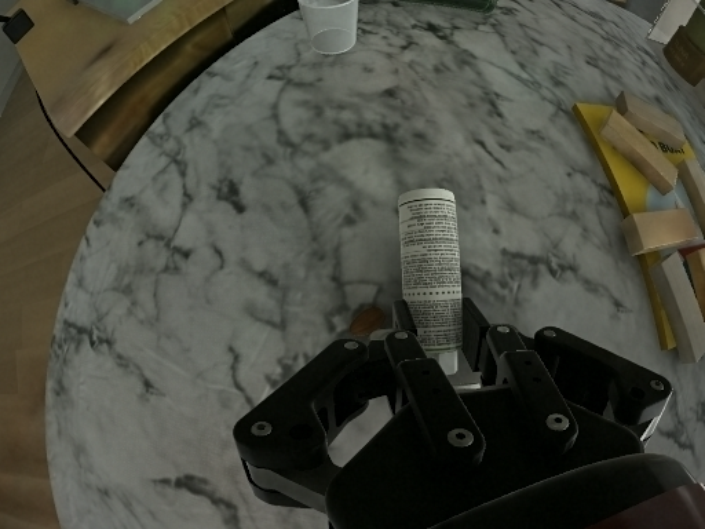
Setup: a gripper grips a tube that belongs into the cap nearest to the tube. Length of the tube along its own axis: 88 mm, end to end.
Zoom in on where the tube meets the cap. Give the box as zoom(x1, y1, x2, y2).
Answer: zoom(330, 200, 550, 420)
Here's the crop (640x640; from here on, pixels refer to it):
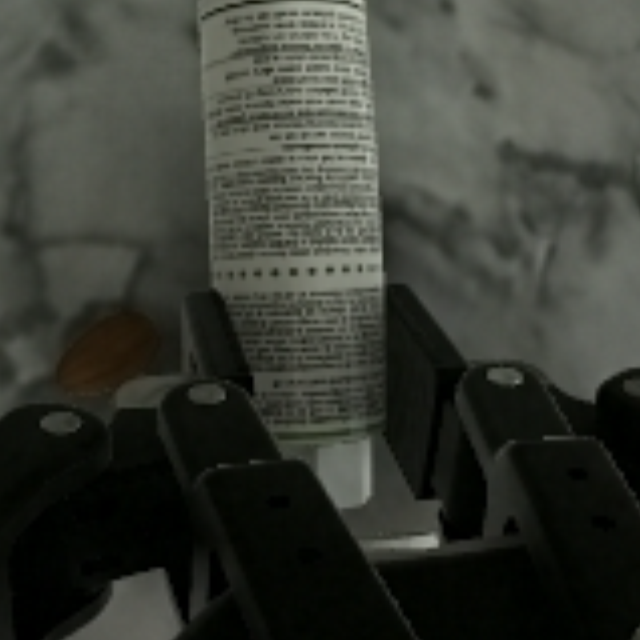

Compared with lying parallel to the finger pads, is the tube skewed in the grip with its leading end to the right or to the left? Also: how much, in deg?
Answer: 1° right

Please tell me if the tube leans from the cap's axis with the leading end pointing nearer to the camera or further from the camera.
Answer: further

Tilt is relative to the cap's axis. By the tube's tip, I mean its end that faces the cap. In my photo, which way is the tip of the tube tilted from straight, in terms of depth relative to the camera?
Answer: Away from the camera

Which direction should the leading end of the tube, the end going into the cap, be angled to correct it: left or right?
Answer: right

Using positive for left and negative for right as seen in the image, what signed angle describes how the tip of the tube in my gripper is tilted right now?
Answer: 3°
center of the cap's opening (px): (359, 539)
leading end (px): (303, 498)
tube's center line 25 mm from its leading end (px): (300, 353)
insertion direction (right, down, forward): [0.03, 0.95, -0.32]
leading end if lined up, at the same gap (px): (356, 493)
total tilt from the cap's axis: 13°
